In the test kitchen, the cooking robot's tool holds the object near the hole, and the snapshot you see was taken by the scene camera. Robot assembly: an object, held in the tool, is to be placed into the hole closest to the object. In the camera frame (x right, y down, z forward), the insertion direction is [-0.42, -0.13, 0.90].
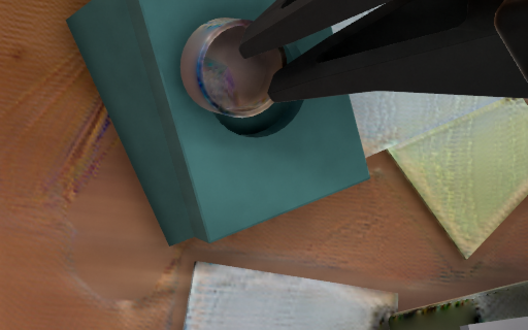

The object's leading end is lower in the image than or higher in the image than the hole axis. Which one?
higher
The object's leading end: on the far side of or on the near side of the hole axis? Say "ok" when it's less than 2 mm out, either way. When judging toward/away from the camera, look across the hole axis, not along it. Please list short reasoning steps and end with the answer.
Leading end at (224, 65), hole at (257, 82)
Gap along the axis ≈ 5.5 mm
Pushed straight in, it lands at (217, 64)
Its miss has a component of 42.6 px to the near side
Scale that way ≈ 3.21 px/mm
Offset = 42.6 / 3.21 = 13.3 mm
So: near side
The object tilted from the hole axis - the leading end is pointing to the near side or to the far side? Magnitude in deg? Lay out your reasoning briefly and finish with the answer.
If it were straight, the object would be seen about 24° from end-on
It's seen about 23° from end-on
Its rear end leans 24 - 23 = 1° to the near side, so its leading end points to the far side
So: 1 degree to the far side
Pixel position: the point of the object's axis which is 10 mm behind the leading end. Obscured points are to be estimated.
(239, 68)
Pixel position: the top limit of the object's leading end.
(233, 18)
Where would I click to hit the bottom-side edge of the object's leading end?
(216, 112)
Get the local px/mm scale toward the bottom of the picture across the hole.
3.5
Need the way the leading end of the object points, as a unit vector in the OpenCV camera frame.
[-0.41, -0.13, 0.90]
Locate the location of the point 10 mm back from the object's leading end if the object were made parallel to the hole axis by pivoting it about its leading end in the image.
(239, 68)
